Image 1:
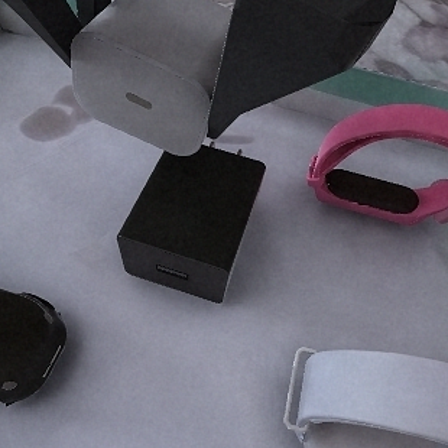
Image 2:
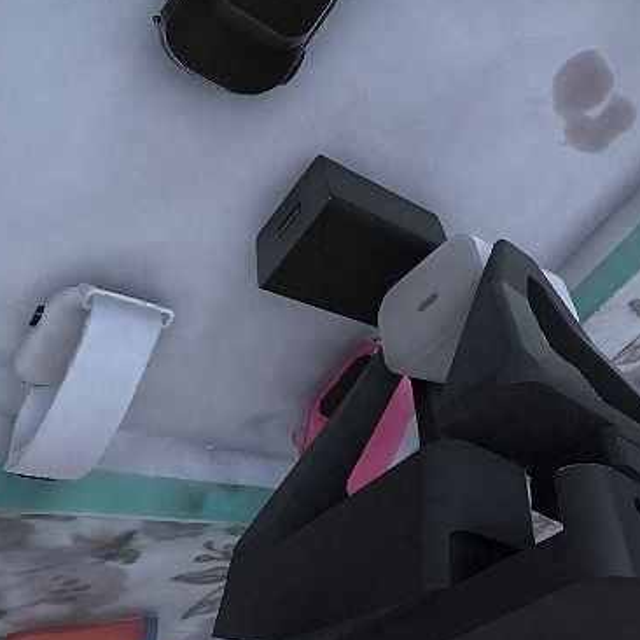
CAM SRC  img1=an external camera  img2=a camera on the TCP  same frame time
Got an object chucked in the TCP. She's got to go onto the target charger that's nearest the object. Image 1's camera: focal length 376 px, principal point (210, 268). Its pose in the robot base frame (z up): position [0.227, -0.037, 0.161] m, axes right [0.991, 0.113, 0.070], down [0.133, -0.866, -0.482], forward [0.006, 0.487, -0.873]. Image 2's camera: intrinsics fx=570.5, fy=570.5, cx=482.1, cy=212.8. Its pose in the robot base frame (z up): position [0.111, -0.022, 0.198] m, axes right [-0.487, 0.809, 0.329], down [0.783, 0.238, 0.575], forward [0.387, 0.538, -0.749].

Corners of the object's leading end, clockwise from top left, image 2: (382, 295), (459, 228), (547, 270), (474, 325)
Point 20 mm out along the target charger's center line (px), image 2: (373, 316)
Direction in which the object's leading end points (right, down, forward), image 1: [-0.26, 0.47, 0.84]
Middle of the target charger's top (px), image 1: (196, 195)
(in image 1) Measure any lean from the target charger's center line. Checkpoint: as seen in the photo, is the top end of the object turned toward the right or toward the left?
right
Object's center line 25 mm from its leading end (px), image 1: (171, 32)
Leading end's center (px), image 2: (467, 282)
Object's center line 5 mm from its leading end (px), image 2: (471, 295)
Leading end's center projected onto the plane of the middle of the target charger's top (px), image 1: (161, 139)
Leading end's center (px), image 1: (159, 102)
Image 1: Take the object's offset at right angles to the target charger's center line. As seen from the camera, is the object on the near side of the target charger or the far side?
far
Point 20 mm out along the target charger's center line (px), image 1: (199, 154)
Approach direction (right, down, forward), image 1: [-0.07, 0.48, 0.87]
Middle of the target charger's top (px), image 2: (362, 274)
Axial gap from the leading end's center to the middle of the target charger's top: 1.70 cm
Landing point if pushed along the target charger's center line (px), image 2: (452, 249)
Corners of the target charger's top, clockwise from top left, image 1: (172, 134), (266, 162), (226, 271), (115, 234)
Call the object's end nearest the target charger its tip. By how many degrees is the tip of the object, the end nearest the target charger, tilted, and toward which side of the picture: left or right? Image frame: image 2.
6° to the right
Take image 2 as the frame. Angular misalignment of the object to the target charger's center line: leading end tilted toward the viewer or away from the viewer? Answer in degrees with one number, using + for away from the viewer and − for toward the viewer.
-10
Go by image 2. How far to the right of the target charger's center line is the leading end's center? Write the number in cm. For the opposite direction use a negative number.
3.10
